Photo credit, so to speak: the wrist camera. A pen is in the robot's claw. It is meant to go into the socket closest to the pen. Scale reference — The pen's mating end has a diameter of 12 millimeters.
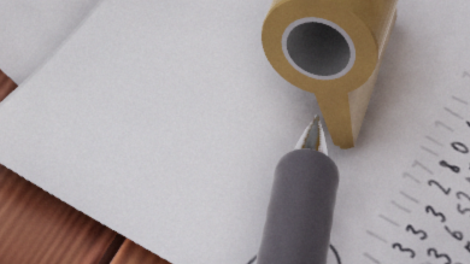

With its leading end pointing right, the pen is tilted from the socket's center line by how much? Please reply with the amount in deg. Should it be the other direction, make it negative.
-6
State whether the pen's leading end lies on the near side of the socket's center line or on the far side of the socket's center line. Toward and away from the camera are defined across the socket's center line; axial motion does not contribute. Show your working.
Leading end at (317, 115), socket at (318, 50)
Gap along the axis ≈ 9.6 mm
Pushed straight in, it lands at (330, 79)
Its miss has a component of 23.0 px to the far side
Scale that way ≈ 3.85 px/mm
Offset = 23.0 / 3.85 = 6.0 mm
So: Far side
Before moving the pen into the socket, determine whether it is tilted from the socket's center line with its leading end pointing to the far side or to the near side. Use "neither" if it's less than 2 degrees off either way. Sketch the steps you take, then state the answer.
Leading end at (317, 115)
30 mm back along its center line: (297, 226)
If it were straight, that would be at (271, 241)
The difference has a component of 19.0 px to the near side
At about 2.96 px/mm, that's 19.0 / 2.96 = 6.4 mm
Its back end leans asin(6.4 / 30) = 12° that way, so its leading end points to the far side
So: Far side
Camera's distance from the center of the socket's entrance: 14.2 cm
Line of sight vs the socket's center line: 45 degrees
